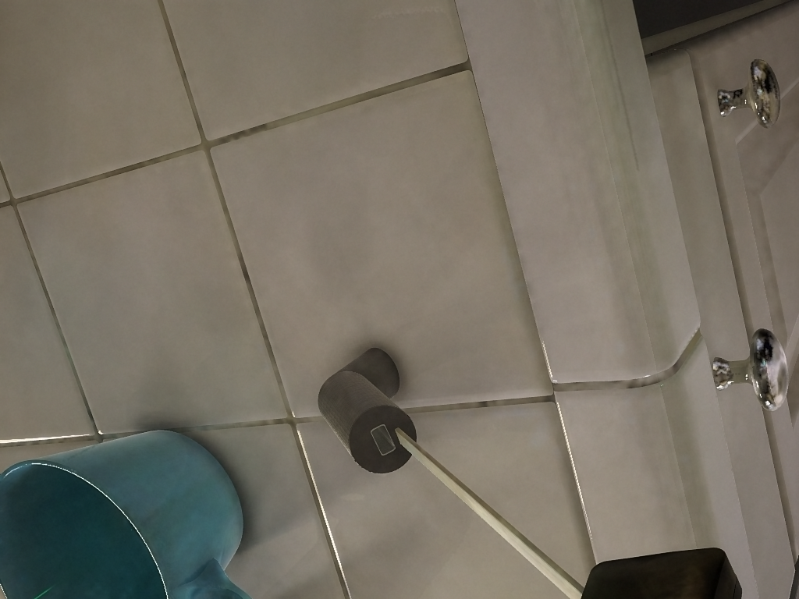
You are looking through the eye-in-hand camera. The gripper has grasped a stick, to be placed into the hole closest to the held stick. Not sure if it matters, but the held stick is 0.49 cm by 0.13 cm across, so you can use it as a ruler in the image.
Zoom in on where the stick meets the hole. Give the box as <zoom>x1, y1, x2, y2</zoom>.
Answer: <zoom>350, 380, 450, 480</zoom>
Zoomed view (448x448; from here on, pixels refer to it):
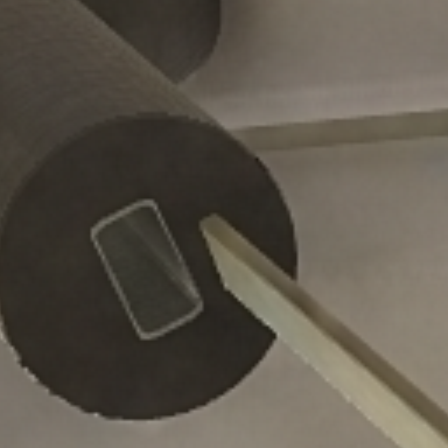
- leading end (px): (221, 251)
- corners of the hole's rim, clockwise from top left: (91, 232), (150, 200), (202, 306), (144, 338)
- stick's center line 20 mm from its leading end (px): (321, 339)
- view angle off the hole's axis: 18 degrees
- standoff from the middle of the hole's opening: 0.007 m
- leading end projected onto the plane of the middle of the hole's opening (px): (196, 225)
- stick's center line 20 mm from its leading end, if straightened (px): (300, 329)
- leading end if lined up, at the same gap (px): (171, 296)
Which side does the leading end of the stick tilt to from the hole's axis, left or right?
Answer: left
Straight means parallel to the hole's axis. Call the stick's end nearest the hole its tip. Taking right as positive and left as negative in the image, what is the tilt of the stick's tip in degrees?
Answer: -4°
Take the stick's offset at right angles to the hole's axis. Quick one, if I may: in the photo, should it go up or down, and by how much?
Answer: Down, 3 mm
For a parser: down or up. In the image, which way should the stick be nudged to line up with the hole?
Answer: down
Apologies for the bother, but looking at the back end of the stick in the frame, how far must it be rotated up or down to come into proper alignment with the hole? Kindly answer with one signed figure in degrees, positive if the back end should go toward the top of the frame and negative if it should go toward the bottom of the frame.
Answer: +2°
